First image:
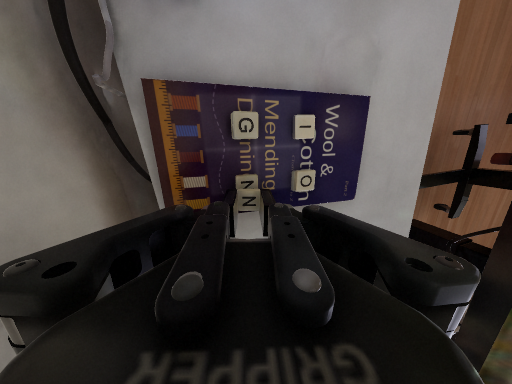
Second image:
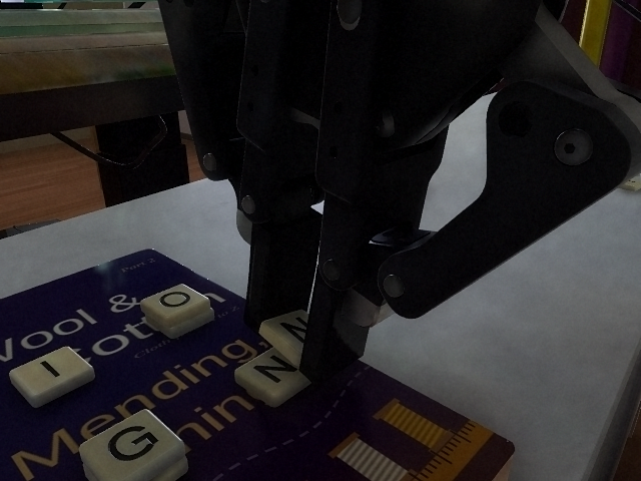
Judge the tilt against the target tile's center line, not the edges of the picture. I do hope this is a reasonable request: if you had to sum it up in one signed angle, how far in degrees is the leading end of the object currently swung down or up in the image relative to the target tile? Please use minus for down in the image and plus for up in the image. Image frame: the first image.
+11°
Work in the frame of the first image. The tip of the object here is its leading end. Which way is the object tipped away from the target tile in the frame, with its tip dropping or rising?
rising
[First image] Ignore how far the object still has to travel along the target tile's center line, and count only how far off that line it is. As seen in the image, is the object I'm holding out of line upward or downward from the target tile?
downward
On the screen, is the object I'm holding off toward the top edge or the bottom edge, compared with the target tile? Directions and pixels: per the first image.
bottom
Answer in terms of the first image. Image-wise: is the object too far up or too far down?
Too far down
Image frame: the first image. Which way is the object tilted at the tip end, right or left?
Right
